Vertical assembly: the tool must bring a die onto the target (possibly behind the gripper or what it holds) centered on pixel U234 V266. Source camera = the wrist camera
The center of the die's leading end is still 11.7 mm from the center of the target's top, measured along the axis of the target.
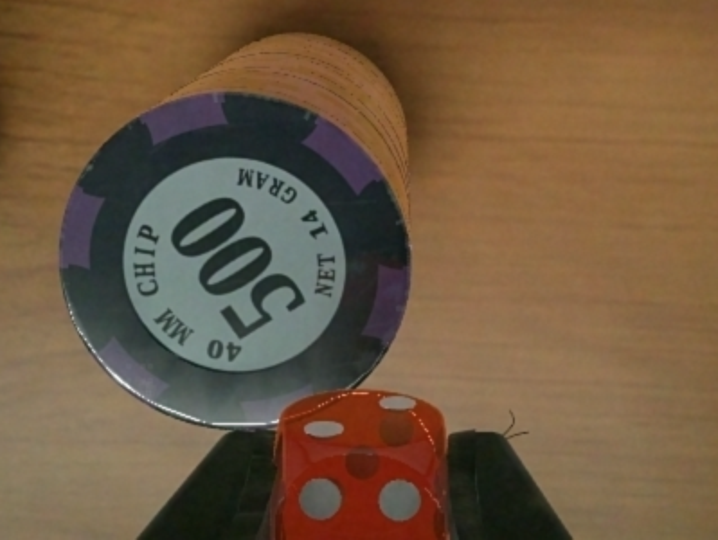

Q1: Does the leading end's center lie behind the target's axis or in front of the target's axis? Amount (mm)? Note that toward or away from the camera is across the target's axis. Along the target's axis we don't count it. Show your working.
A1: Leading end at [362, 462], target at [234, 266]
Gap along the axis ≈ 11.7 mm
Pushed straight on, it lands at [365, 409]
Its miss has a component of 109.5 px away from the viewer
Scale that way ≈ 8.32 px/mm
Offset = 109.5 / 8.32 = 13.2 mm
Answer: behind, 13.2 mm
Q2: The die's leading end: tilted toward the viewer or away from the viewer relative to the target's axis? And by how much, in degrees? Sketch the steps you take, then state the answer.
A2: If it were straight, the die would be seen about 30° from end-on
It's seen about 23° from end-on
Its tail end leans 30 - 23 = 7° toward the viewer, so its leading end points away from the viewer
Answer: away, 7°
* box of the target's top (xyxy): [57, 90, 411, 432]
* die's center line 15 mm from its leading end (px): [359, 533]
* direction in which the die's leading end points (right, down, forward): [0.00, -0.05, 1.00]
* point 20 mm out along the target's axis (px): [199, 337]
